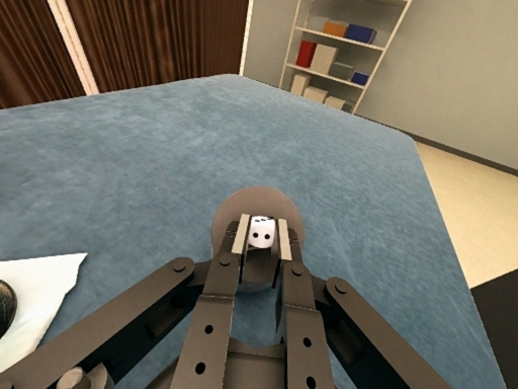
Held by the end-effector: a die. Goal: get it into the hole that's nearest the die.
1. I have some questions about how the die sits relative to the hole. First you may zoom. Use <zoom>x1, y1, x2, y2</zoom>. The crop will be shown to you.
<zoom>200, 170, 310, 280</zoom>
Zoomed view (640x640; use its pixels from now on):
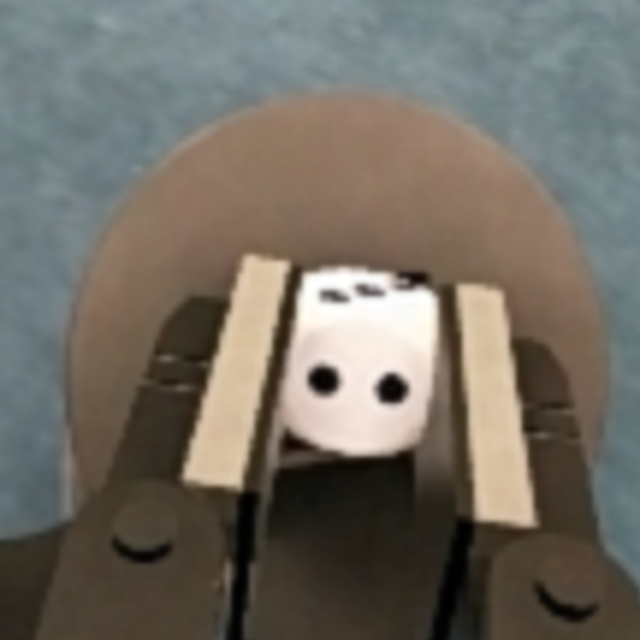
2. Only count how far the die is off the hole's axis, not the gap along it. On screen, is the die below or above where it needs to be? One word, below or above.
above
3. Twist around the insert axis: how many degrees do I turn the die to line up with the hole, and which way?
11°, counterclockwise
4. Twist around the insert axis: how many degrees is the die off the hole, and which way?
11°, clockwise
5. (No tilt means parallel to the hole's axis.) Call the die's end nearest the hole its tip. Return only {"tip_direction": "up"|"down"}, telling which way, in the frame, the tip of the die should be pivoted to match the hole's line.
{"tip_direction": "down"}
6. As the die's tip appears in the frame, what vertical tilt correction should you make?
Tip tilted down
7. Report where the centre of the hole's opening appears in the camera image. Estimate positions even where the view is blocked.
(351, 366)
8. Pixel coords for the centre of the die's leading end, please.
(360, 334)
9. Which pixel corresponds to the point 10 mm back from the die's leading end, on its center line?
(359, 363)
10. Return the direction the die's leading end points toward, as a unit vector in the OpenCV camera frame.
[0.04, -0.16, 0.99]
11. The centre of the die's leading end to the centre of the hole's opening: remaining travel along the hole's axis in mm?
Hard to tell when looking along the axis: roughly 1 to 16 mm. A side view would help.
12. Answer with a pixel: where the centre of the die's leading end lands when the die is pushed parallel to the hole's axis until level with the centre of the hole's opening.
(354, 333)
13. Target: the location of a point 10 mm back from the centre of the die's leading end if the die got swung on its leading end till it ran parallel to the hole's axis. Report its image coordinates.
(380, 338)
